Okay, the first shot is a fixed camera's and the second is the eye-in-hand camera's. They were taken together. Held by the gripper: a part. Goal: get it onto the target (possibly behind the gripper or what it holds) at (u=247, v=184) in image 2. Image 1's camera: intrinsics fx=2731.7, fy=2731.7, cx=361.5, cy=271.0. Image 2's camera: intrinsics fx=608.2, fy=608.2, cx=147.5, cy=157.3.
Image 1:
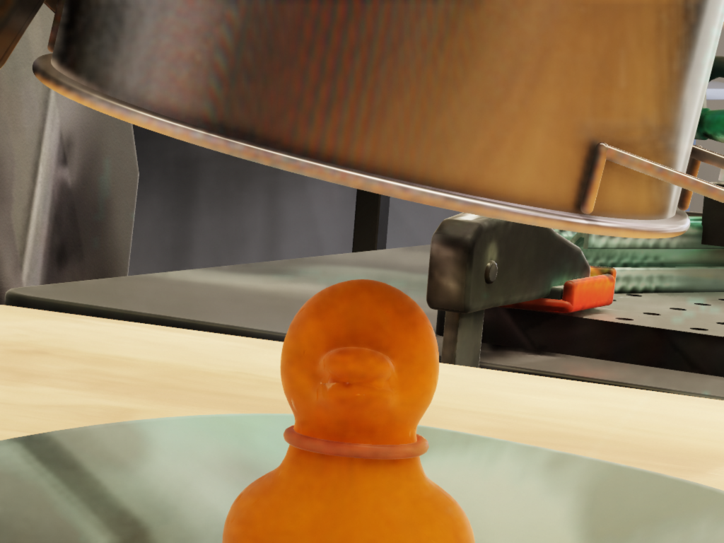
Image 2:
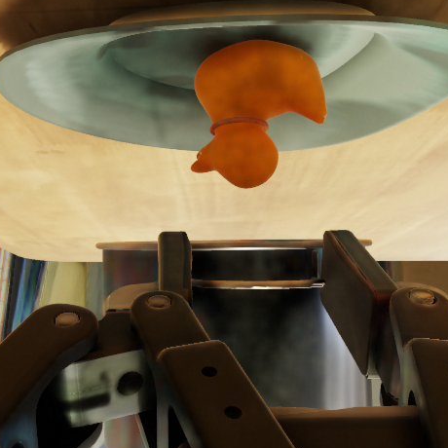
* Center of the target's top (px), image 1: [365, 287]
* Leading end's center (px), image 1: [360, 149]
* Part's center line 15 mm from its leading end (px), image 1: [384, 47]
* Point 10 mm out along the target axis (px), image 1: [370, 220]
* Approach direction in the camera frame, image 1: [-0.08, 0.99, 0.09]
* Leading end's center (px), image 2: [229, 240]
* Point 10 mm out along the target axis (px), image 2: [248, 211]
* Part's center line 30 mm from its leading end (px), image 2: [232, 326]
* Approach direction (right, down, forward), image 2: [0.01, -0.96, 0.29]
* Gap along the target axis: 20 mm
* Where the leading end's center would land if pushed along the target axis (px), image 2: [228, 184]
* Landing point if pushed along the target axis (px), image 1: [349, 291]
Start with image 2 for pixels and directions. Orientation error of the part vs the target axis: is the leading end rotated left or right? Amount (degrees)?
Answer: 0°
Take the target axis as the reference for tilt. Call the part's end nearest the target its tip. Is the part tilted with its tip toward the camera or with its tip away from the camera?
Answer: It's tilted 10° with its tip toward the camera.
